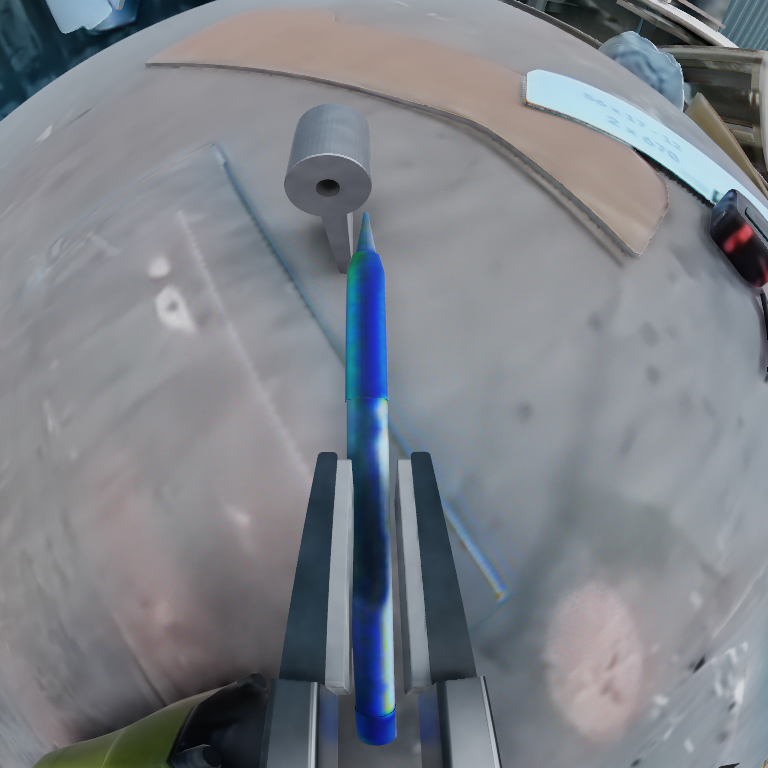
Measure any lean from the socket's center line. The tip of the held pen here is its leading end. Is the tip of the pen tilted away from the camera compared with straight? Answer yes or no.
no
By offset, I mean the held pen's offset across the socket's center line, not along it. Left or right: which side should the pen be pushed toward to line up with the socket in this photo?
left
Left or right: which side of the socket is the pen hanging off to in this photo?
right
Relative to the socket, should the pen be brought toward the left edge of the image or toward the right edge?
It should be brought toward the left edge.
